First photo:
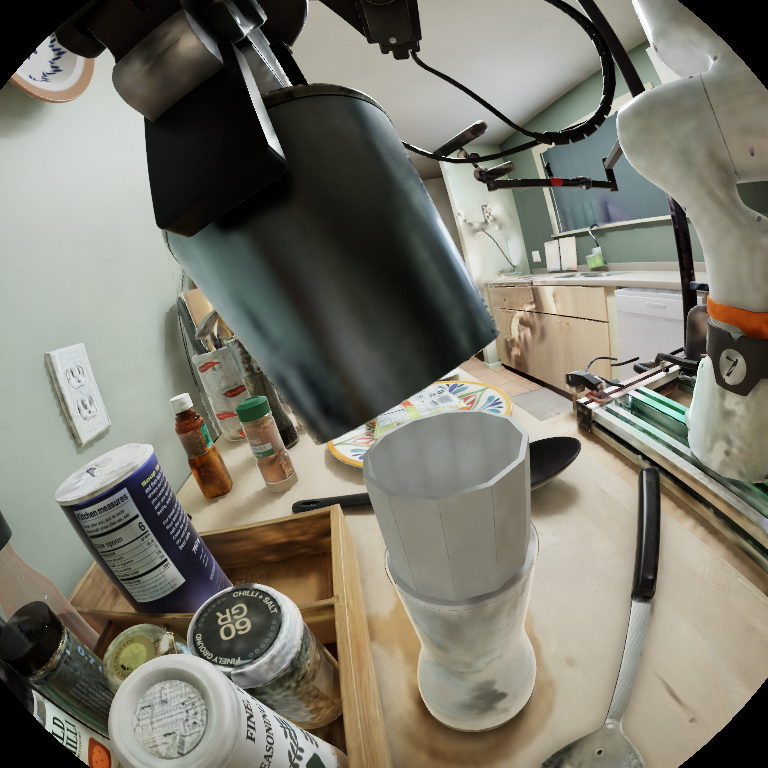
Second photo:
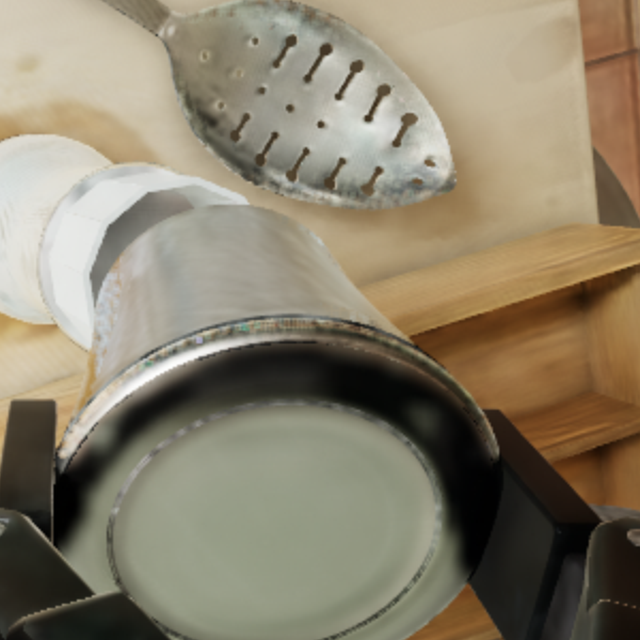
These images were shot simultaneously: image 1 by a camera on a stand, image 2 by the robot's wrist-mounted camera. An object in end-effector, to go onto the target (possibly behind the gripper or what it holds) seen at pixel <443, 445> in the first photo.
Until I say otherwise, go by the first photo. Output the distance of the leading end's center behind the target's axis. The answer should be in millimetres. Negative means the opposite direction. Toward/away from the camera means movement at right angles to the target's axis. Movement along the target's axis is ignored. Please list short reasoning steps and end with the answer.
The first photo: leading end at (407, 387), target at (443, 445)
The second photo: leading end at (219, 321), target at (182, 282)
Let g be the gap along the axis, d the offset away from the first photo's camera, and s the offset to the right in the first photo
s ≈ -5.5 mm
In the first photo it looks 14.1 mm out along the axis: 0.87 g + 0.49 d + 0.02 s = 14.1
In the second photo it looks 9.2 mm out along the axis: 0.33 g - 0.85 d - 0.4 s = 9.2
Solving: g = 17.2 mm, d = -1.6 mm
=> -1.6
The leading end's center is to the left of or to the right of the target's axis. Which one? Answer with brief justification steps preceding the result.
Leading end at (407, 387), target at (443, 445)
Gap along the axis ≈ 17.1 mm
Pushed straight on, it lands at (422, 453)
Its miss has a component of 22.5 px to the left
Scale that way ≈ 4.11 px/mm
Offset = 22.5 / 4.11 = 5.5 mm
=> left
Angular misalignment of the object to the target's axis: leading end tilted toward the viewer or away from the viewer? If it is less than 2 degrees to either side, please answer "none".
toward
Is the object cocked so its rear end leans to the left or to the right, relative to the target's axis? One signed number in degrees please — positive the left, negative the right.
+19
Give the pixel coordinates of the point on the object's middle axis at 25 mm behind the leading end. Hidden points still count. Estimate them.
(349, 293)
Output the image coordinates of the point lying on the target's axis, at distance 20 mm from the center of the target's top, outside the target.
(428, 368)
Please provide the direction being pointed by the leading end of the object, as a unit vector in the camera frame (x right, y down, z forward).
[0.52, 0.85, 0.02]
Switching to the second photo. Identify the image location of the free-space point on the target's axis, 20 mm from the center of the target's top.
(216, 295)
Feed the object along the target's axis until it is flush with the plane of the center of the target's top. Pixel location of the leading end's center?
(190, 308)
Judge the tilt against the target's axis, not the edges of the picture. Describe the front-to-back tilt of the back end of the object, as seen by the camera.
Leaning toward the camera
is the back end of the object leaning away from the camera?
no
